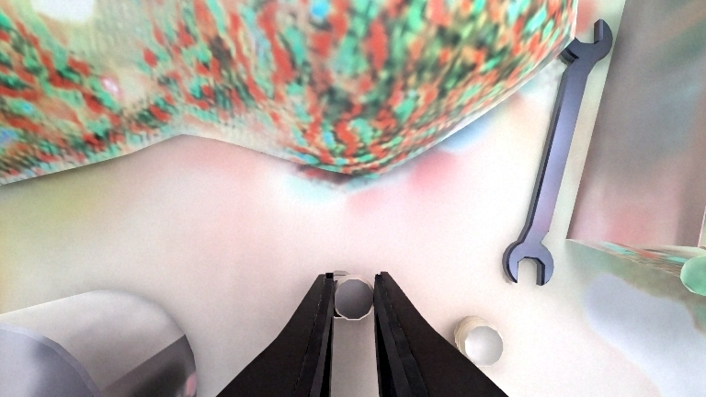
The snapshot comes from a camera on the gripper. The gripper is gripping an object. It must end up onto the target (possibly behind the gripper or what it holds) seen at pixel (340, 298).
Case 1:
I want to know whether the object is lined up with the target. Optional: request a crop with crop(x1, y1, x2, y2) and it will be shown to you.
crop(280, 240, 390, 350)
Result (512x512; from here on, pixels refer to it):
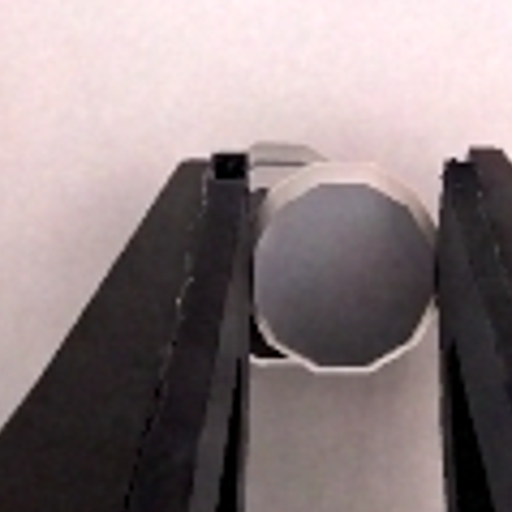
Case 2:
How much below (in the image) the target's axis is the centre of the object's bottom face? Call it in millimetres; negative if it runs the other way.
-1.8
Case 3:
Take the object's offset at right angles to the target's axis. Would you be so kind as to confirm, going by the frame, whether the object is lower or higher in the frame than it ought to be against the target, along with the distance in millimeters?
Higher, 1.8 mm
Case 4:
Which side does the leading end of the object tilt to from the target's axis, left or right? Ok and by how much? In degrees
Left, 0.3°
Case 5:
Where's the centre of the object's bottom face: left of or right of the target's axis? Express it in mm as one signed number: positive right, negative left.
5.0
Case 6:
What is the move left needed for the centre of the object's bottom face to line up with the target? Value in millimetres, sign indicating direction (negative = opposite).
5.0
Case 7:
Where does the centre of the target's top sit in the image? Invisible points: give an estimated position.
(281, 271)
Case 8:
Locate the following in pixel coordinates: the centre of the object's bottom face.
(342, 257)
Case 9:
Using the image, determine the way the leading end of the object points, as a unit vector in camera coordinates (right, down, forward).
[-0.02, 0.08, 1.00]
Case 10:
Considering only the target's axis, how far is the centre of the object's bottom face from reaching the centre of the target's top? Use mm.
2.9 mm
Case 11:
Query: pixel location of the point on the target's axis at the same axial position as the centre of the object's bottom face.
(280, 281)
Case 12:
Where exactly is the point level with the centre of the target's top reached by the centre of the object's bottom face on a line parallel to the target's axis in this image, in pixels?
(341, 248)
